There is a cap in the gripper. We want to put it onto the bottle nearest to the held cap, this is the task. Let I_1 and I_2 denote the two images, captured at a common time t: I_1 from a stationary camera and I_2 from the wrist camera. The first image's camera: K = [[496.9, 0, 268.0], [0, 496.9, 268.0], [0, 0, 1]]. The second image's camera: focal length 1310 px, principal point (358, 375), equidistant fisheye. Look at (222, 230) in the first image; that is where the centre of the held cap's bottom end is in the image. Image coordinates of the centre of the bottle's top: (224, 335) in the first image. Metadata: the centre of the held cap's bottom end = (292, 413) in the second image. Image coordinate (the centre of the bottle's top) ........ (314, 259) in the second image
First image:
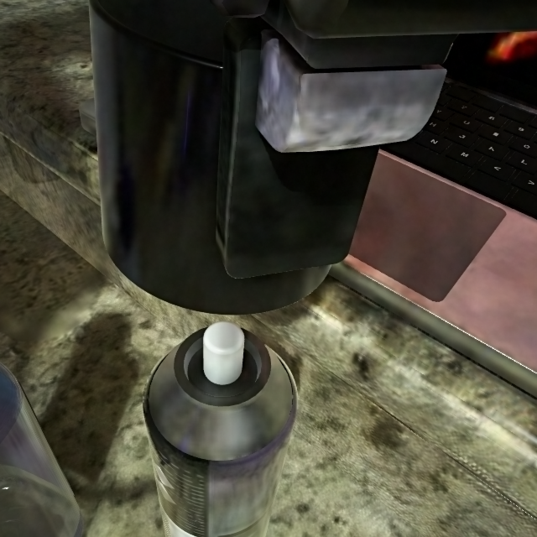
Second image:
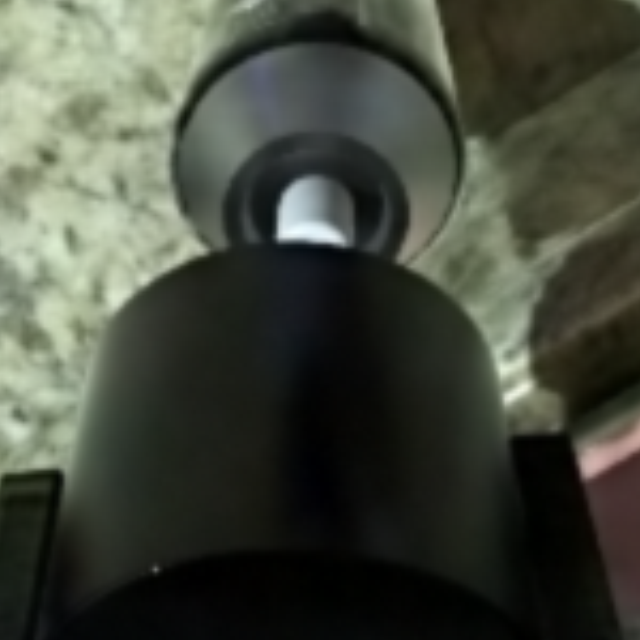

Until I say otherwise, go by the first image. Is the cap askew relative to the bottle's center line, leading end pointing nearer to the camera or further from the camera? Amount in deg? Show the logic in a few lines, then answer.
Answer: Leading end at (222, 230)
10 mm back along its center line: (227, 193)
If it were straight, that would be at (223, 194)
The difference has a component of 1.0 px further from the camera
At about 2.83 px/mm, that's 1.0 / 2.83 = 0.4 mm
Its rear end leans asin(0.4 / 10) = 2° that way, so its leading end points nearer to the camera
Answer: 2° nearer
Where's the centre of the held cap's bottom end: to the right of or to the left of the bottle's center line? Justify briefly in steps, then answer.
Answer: Leading end at (222, 230), bottle at (224, 335)
Gap along the axis ≈ 42.1 mm
Pushed straight on, it lands at (219, 341)
Its miss has a component of 4.9 px to the left
Scale that way ≈ 3.49 px/mm
Offset = 4.9 / 3.49 = 1.4 mm
Answer: left
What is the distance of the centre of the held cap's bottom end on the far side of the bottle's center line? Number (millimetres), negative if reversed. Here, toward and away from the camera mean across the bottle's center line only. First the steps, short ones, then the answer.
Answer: The first image: leading end at (222, 230), bottle at (224, 335)
The second image: leading end at (292, 413), bottle at (314, 259)
Let g be the gap along the axis, d the offset away from the first image's camera, and s the offset to the right in the first image
s ≈ -1.4 mm
In the first image it looks 23.6 mm out along the axis: 0.61 g + 0.79 d + 0.01 s = 23.6
In the second image it looks -2.2 mm across the axis (right is positive): 0.99 d - 0.17 s = -2.2
Solving: g = 41.9 mm, d = -2.5 mm
Answer: -2.5
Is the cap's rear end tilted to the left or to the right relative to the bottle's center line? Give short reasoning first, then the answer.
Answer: Leading end at (222, 230)
10 mm back along its center line: (227, 193)
If it were straight, that would be at (223, 194)
The difference has a component of 4.0 px to the right
At about 4.72 px/mm, that's 4.0 / 4.72 = 0.8 mm
Its rear end leans asin(0.8 / 10) = 5° that way, so its leading end points to the left
Answer: right
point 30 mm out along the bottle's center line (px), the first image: (227, 260)
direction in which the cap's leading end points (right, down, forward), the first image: [-0.17, 0.73, 0.67]
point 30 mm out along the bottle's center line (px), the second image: (311, 371)
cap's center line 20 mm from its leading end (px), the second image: (290, 531)
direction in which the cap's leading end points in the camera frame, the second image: [-0.03, -0.64, 0.77]
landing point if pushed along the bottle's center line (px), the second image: (300, 248)
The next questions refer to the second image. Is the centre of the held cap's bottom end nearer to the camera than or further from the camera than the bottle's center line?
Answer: nearer
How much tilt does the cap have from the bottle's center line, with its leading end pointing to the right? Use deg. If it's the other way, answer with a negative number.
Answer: -1
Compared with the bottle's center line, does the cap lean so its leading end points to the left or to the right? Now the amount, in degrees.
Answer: 1° left
